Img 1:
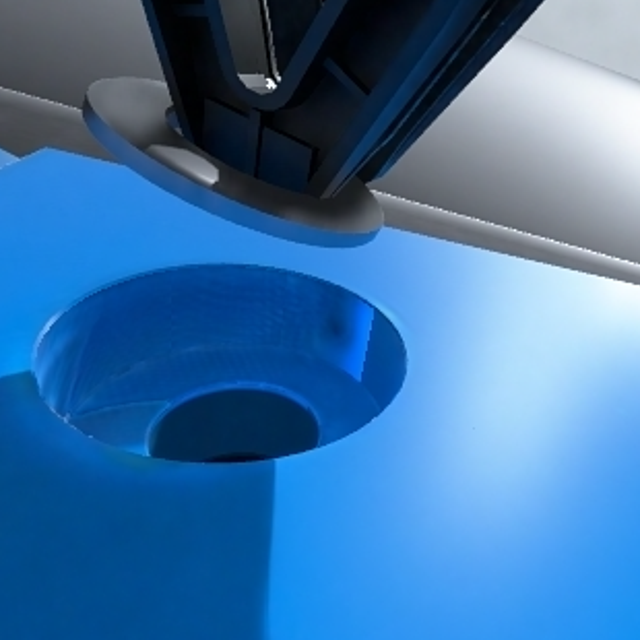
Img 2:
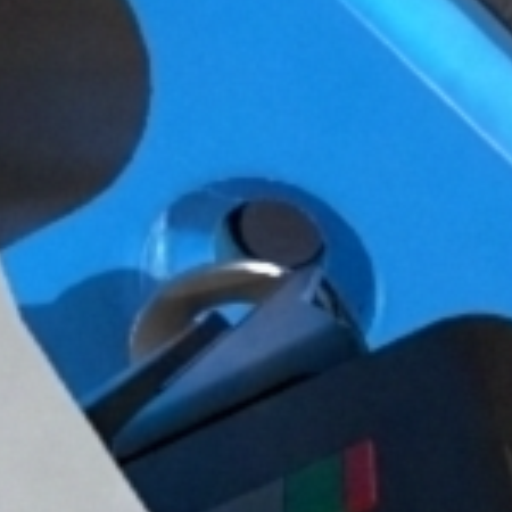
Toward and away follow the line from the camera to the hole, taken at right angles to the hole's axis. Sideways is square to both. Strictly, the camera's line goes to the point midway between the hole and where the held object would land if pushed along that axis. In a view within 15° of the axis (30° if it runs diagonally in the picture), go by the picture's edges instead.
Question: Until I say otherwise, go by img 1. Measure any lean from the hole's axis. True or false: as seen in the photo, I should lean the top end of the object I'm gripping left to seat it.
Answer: True

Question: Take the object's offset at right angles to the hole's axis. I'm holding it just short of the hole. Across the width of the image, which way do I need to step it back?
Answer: To the right.

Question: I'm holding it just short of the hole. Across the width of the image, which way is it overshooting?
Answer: To the left.

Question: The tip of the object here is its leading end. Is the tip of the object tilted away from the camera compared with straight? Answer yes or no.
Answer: no

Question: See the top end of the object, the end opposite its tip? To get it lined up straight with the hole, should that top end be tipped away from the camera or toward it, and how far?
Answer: Toward the camera, 1.8 degrees.

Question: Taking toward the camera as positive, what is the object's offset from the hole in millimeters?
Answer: -2 mm
